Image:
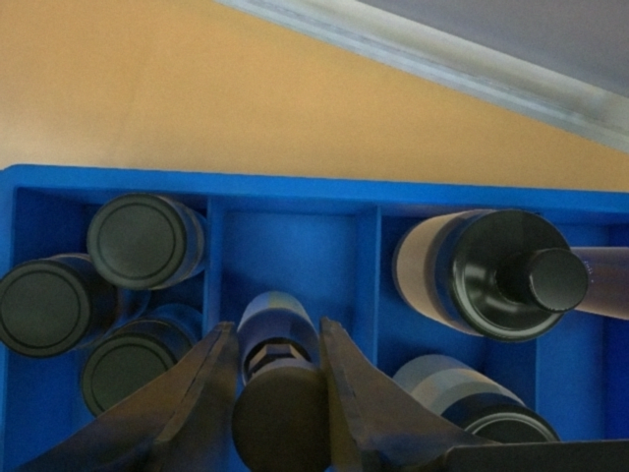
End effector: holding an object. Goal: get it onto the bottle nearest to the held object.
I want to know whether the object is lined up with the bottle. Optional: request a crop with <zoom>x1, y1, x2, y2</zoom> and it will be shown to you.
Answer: <zoom>190, 302, 360, 472</zoom>
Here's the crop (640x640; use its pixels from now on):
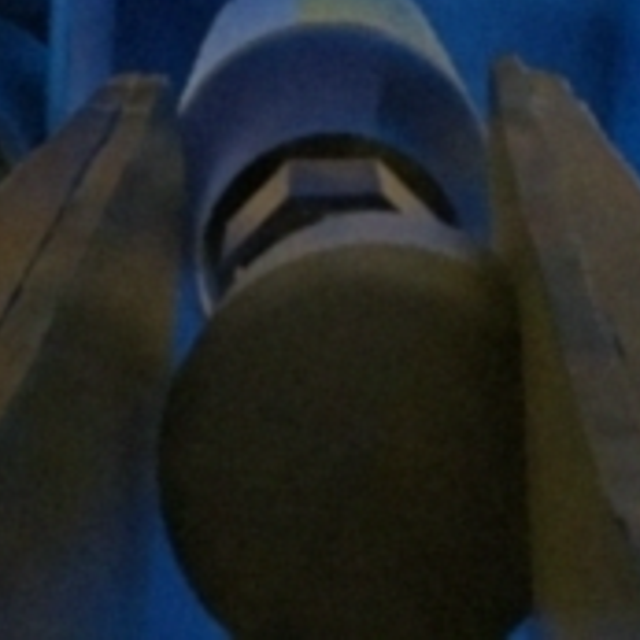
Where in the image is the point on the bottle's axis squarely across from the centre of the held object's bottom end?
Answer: (342, 411)
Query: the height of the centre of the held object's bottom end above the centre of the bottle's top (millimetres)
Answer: 27.0 mm
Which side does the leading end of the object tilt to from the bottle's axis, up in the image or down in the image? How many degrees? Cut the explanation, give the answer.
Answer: Down, 6 deg
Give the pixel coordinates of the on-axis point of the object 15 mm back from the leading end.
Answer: (373, 452)
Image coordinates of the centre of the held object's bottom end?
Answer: (378, 403)
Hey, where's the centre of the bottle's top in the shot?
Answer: (335, 310)
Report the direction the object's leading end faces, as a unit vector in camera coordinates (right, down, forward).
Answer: [-0.03, 0.13, 0.99]
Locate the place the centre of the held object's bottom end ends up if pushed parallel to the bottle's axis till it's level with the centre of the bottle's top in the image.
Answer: (366, 303)
